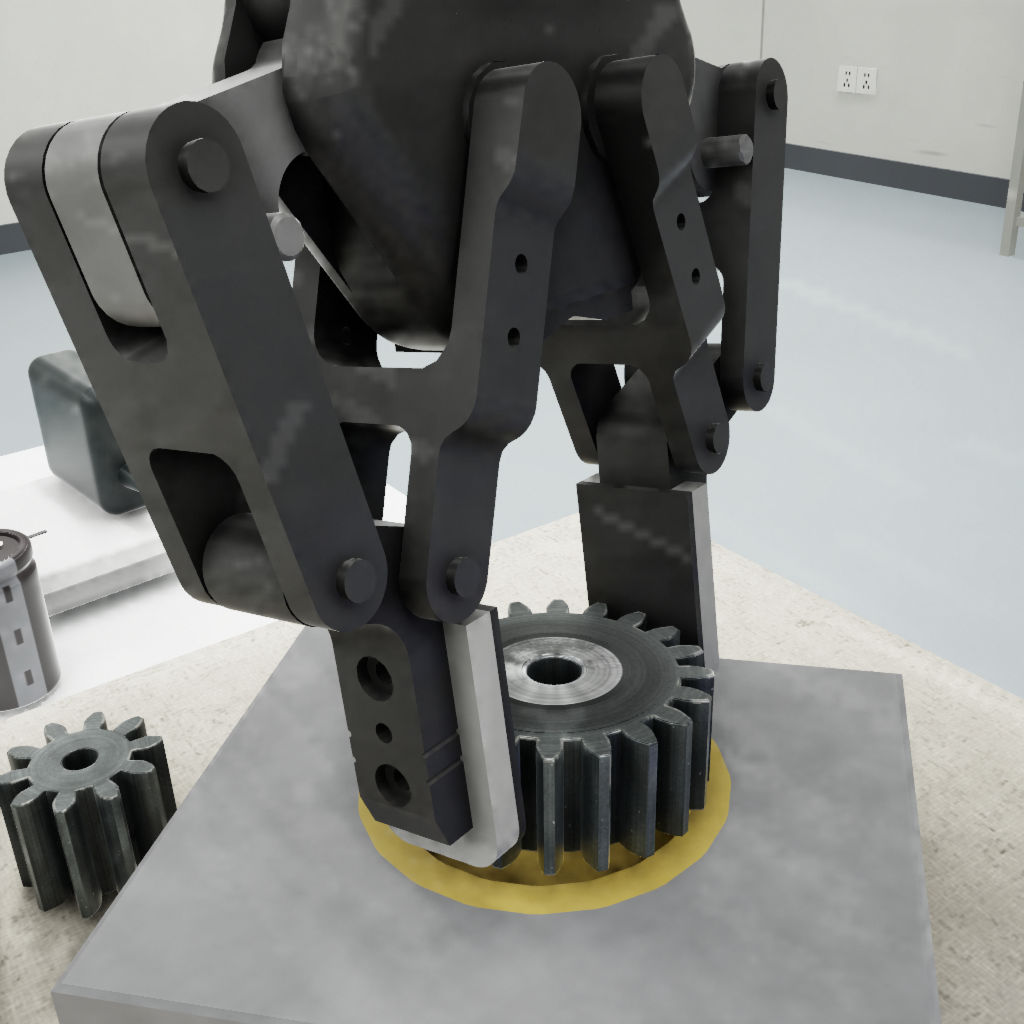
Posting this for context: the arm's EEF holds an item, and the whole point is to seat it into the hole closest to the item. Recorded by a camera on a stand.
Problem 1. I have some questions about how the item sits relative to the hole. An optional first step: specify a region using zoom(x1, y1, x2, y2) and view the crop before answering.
zoom(170, 424, 770, 1024)
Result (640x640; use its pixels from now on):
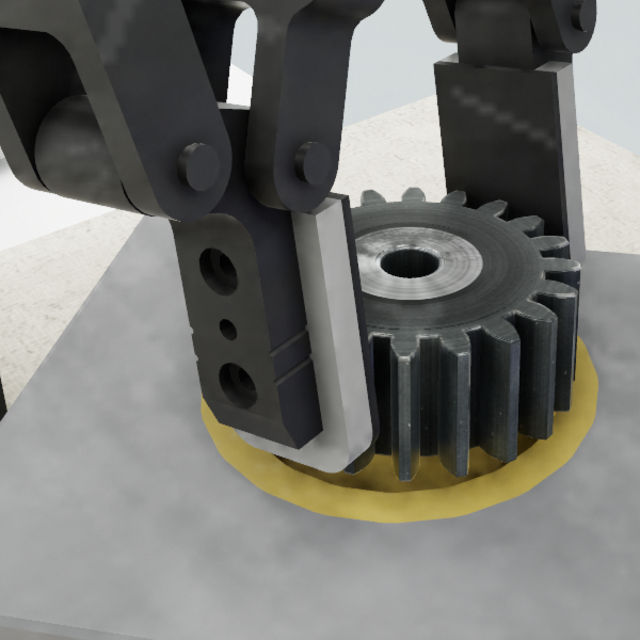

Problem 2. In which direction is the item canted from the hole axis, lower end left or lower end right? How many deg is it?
1° left

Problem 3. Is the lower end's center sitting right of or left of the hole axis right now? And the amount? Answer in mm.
2 mm right

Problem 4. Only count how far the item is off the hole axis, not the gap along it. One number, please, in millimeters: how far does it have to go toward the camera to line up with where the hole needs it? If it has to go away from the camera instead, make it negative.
-4 mm

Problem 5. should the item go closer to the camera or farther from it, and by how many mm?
farther from the camera, 4 mm

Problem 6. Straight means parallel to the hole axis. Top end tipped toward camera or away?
away

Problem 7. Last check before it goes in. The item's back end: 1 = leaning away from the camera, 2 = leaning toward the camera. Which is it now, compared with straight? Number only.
1
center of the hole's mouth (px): (398, 377)
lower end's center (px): (410, 375)
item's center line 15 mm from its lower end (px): (409, 291)
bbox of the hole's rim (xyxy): [238, 285, 560, 492]
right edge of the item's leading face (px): (573, 374)
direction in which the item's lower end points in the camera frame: [0.02, 0.92, 0.38]
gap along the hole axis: 3 mm
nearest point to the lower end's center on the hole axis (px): (397, 360)
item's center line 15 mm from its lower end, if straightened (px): (408, 295)
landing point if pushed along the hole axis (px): (410, 392)
